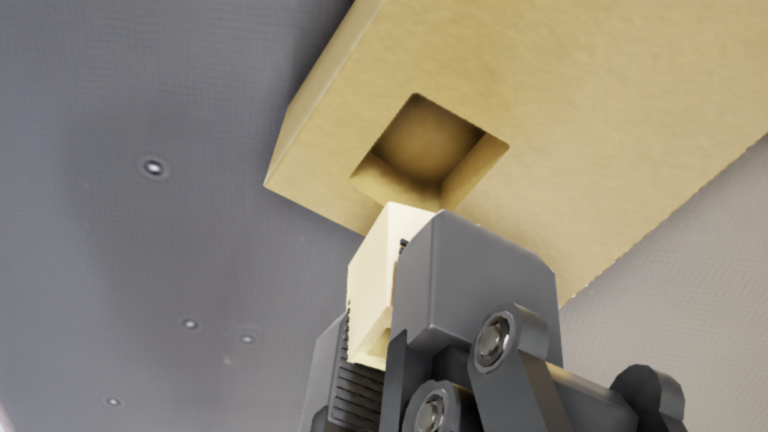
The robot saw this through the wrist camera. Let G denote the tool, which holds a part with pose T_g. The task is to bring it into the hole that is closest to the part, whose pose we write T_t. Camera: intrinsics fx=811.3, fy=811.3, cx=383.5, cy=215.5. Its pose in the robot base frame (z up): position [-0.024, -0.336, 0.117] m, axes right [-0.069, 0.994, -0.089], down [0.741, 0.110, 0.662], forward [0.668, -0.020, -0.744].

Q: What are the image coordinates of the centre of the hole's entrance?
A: (423, 167)
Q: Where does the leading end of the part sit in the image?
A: (411, 248)
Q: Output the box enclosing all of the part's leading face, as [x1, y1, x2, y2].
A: [345, 200, 481, 289]
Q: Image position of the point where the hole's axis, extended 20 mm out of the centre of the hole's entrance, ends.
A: (415, 271)
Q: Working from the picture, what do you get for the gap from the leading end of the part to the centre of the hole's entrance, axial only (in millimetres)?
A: 7 mm
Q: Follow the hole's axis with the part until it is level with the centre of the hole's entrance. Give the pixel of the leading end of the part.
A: (414, 214)
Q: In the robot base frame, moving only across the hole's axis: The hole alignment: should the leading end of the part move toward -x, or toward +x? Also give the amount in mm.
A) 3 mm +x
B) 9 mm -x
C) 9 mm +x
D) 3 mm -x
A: B
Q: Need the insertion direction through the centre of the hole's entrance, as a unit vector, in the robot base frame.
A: [0.00, 0.00, -1.00]
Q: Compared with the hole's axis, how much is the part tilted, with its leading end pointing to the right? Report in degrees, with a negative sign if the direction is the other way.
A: -5
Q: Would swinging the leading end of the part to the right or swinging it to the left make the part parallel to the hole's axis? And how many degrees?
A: right, 5 deg
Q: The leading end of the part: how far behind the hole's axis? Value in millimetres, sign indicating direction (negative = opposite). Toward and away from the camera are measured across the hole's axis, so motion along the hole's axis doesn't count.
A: 9
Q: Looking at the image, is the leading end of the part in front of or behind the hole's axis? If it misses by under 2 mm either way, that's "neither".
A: behind
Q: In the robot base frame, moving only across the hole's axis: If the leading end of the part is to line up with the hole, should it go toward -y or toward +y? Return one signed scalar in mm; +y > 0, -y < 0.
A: 1
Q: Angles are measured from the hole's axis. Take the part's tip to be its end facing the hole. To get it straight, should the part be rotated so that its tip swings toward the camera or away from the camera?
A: Away from the camera
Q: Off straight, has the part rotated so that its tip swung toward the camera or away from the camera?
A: Toward the camera
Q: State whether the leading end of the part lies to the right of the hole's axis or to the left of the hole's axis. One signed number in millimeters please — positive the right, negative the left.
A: -1
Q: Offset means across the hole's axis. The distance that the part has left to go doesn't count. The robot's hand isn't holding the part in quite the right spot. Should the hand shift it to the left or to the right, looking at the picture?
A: It should shift it to the right.
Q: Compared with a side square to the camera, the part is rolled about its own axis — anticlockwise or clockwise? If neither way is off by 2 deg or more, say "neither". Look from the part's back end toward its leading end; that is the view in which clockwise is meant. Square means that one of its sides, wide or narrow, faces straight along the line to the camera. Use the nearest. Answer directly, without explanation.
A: clockwise
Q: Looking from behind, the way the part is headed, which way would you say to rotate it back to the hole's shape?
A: Clockwise.
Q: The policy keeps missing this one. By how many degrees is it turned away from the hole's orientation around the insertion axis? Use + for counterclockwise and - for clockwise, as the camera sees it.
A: 9°
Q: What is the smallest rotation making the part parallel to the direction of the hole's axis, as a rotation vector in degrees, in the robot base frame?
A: [5, -9, 0]
